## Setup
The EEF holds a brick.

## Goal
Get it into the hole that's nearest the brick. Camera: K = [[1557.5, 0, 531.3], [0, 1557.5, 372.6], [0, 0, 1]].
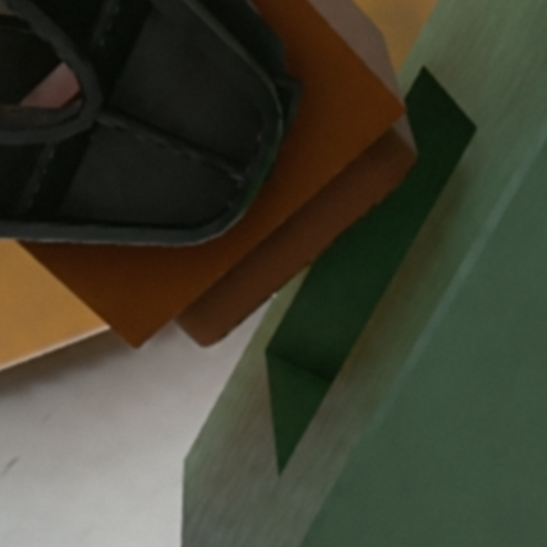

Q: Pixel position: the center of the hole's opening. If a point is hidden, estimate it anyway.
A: [357, 253]

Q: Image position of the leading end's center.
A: [307, 217]

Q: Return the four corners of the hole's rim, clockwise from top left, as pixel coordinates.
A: [423, 64], [478, 128], [278, 478], [264, 349]

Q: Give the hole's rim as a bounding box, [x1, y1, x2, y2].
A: [264, 64, 478, 478]

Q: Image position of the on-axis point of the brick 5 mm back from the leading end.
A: [270, 180]

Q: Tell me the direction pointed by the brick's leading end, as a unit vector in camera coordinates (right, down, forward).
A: [0.63, 0.66, 0.40]

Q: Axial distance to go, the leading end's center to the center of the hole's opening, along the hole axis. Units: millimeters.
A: 4.4 mm

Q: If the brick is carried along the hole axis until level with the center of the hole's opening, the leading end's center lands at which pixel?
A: [348, 238]

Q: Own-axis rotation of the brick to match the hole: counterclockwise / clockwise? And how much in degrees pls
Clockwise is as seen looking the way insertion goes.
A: counterclockwise, 5 degrees

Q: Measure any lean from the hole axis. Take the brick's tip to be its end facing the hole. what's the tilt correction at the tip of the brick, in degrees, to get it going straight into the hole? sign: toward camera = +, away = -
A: +5°

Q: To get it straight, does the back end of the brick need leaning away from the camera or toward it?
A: Away from the camera

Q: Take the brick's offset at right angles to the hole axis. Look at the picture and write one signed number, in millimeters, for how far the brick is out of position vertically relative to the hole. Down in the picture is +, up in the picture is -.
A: -0.9 mm

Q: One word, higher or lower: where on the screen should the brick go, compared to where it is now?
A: lower

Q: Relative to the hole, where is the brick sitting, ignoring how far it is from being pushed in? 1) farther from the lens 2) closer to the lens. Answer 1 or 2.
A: 1

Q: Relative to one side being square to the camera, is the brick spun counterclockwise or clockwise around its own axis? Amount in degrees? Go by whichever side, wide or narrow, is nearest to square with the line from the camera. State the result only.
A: clockwise, 12 degrees

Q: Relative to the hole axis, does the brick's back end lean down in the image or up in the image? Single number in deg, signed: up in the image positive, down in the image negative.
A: 18

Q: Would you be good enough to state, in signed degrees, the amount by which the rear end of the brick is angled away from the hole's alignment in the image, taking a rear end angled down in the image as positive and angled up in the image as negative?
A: -18°
